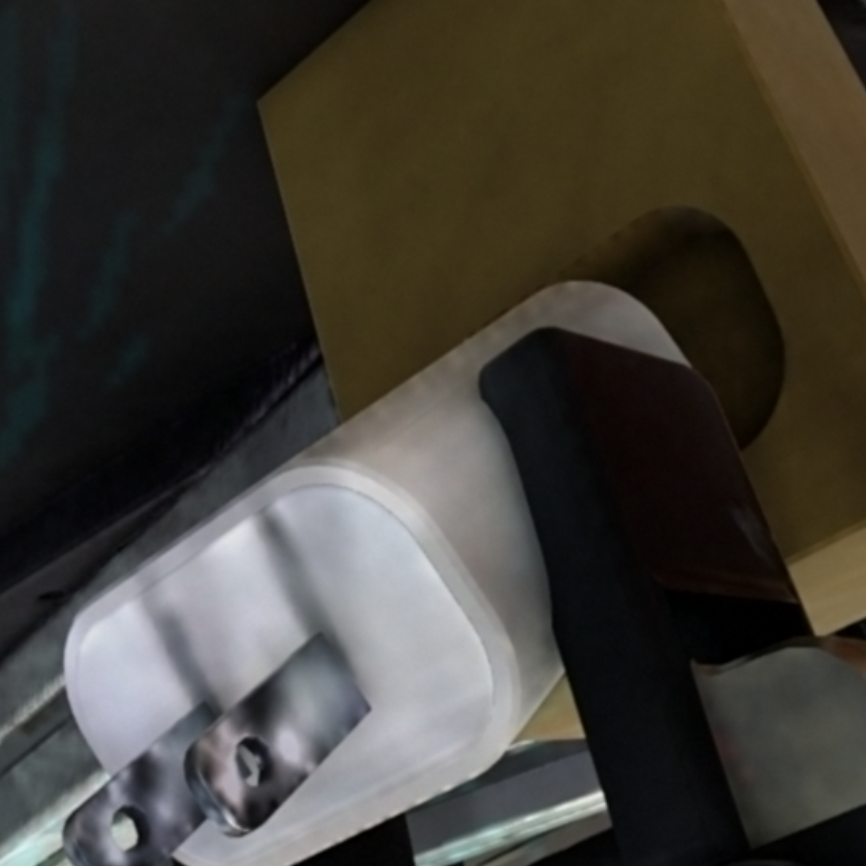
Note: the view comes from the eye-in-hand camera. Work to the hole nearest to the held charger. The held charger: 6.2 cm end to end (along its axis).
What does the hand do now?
Swing the held charger's rear end 24 degrees toward the top of the picture and 18 degrees further from the camera, pivoting on its leading end. Shift the held charger 7.3 mm toward the top of the picture and 2.3 mm further from the camera. Then push it straight in.

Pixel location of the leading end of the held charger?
x=530, y=445

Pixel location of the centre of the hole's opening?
x=595, y=385

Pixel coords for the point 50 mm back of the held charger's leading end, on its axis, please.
x=241, y=708

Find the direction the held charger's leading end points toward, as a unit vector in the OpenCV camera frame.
[0.46, -0.21, 0.86]

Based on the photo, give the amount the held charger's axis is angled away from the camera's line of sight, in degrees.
32 degrees

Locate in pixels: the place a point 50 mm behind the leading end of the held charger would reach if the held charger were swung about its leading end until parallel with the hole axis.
x=111, y=369

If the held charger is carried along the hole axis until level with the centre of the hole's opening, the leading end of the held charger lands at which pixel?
x=600, y=458

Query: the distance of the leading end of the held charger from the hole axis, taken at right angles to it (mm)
7.7 mm
